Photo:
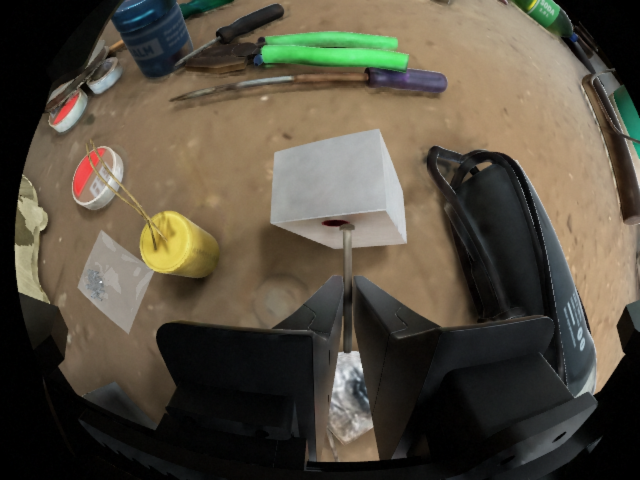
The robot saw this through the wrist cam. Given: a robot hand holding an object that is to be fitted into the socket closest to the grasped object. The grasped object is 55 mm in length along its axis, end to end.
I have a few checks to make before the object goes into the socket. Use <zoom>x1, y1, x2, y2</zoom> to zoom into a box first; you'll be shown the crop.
<zoom>280, 200, 400, 320</zoom>
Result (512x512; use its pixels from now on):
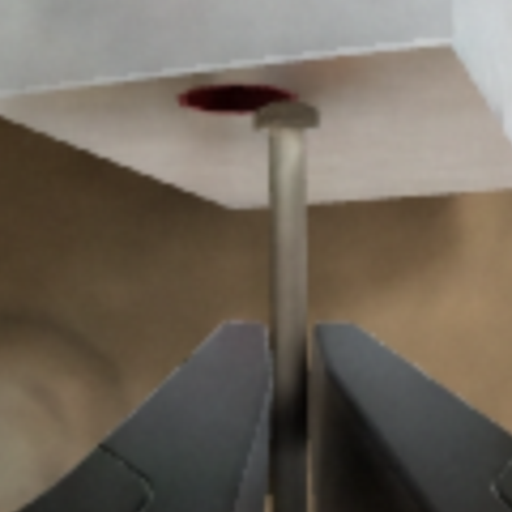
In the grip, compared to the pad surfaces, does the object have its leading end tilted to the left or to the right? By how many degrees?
left, 1°
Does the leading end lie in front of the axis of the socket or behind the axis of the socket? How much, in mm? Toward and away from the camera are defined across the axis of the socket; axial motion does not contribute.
in front, 4.7 mm
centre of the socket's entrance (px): (237, 99)
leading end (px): (286, 104)
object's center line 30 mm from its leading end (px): (289, 402)
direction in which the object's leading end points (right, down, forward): [0.00, -0.98, 0.18]
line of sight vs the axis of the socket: 76°
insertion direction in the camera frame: [0.00, -0.98, 0.19]
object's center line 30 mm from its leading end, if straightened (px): (290, 402)
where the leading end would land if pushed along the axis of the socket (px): (285, 87)
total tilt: 0°
